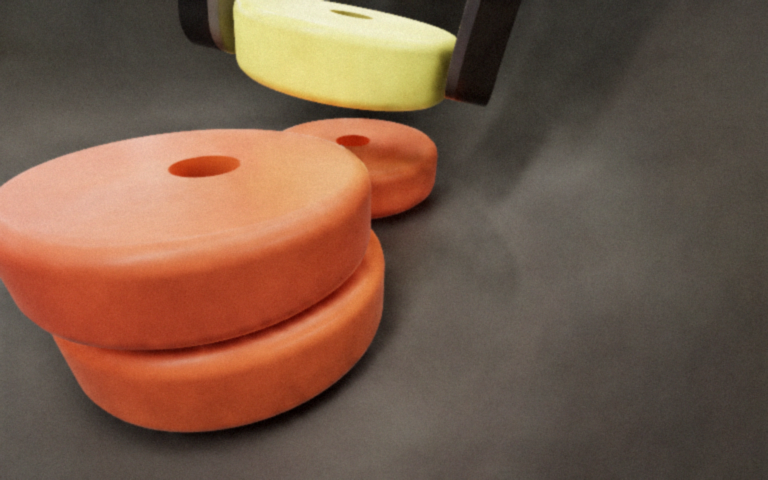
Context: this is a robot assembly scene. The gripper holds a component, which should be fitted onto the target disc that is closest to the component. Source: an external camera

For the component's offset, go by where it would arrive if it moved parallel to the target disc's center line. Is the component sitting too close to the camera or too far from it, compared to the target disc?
Too close

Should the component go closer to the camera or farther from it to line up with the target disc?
Farther

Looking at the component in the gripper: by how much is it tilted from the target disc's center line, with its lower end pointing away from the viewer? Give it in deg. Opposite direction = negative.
+3

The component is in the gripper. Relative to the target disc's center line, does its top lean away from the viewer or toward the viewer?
Toward

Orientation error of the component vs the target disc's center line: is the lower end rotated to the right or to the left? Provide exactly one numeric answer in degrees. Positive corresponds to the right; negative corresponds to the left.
-7

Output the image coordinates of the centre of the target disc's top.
(353, 138)

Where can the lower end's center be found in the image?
(346, 79)

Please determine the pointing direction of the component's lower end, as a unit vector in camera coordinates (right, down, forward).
[-0.17, 0.80, 0.58]

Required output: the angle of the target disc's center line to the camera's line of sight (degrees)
72 deg

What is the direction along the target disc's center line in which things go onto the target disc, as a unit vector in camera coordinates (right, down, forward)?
[-0.03, 0.84, 0.55]

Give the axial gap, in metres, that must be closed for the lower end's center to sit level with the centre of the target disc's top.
0.0132 m

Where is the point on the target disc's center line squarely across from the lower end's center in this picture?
(352, 73)

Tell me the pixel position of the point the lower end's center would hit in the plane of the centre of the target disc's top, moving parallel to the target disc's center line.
(347, 148)

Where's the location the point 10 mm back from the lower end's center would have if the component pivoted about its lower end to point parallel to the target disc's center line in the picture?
(344, 15)
